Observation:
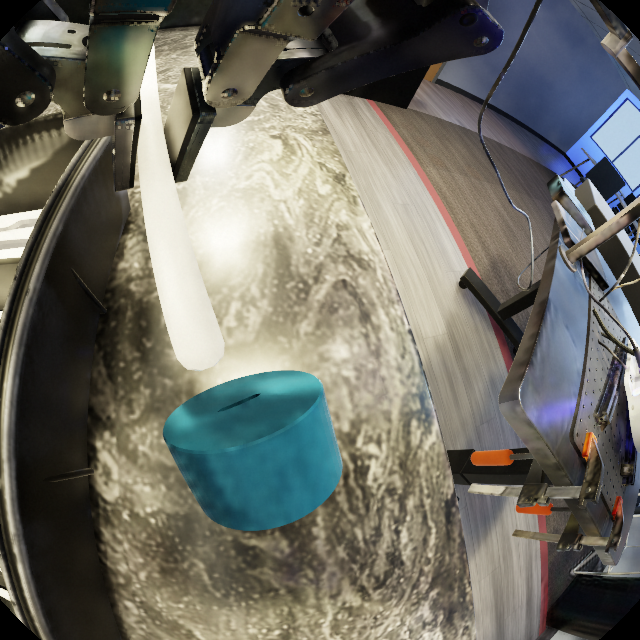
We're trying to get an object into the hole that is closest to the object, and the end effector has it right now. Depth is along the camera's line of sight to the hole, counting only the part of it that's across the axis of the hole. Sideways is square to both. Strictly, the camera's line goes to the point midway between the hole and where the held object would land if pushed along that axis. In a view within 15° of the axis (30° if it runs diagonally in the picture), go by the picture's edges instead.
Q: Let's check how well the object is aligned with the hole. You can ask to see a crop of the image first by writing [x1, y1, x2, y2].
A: [10, 170, 380, 540]
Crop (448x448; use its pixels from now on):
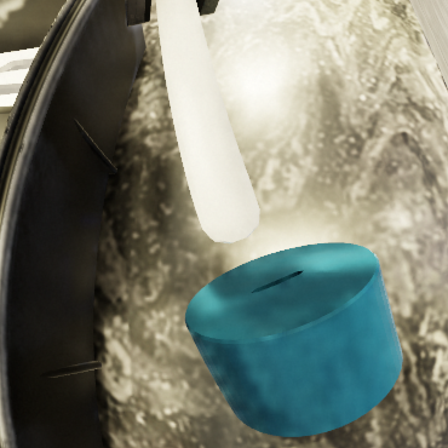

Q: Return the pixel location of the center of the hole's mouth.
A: (278, 281)

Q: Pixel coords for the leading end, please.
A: (239, 240)

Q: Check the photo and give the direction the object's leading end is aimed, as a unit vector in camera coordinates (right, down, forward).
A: [0.37, 0.93, -0.02]

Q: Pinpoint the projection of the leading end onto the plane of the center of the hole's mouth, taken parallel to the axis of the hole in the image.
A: (262, 301)

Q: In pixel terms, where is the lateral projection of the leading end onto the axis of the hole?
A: (259, 225)

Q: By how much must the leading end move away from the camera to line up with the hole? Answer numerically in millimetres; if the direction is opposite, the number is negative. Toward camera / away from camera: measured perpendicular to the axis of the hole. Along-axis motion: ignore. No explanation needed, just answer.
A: 8

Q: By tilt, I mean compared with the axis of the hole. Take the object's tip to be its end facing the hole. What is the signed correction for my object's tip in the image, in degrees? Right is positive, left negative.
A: -4°

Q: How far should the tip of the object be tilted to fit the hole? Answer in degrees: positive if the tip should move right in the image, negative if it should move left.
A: -4°

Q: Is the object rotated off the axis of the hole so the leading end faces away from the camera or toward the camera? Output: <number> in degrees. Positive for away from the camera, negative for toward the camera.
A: -14

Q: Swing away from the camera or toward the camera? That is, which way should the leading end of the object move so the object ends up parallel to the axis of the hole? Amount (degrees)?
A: away, 14°
